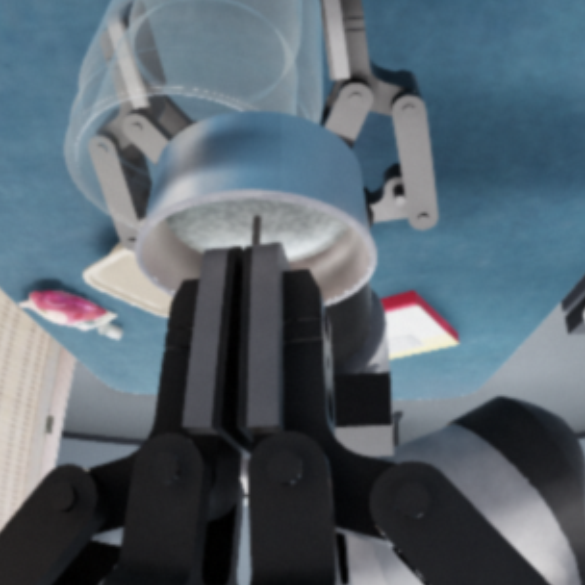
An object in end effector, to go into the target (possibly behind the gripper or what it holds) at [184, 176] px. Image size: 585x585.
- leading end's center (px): [258, 183]
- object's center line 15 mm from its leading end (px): [256, 239]
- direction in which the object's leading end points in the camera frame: [-0.01, -0.86, 0.52]
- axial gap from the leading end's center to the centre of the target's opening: 5 mm
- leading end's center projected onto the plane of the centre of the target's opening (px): [259, 167]
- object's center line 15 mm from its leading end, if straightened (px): [254, 239]

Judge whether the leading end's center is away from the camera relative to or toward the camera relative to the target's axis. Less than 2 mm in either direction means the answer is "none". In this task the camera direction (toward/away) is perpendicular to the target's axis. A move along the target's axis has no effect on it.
toward

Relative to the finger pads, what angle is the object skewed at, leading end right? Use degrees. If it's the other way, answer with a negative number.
0

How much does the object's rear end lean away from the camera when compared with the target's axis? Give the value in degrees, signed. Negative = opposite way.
-1

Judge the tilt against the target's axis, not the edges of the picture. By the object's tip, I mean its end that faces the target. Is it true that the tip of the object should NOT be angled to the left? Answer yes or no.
yes

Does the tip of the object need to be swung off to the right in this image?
Yes.

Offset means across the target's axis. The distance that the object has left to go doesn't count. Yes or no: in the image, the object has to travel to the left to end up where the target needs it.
Yes

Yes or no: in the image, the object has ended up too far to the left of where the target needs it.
No
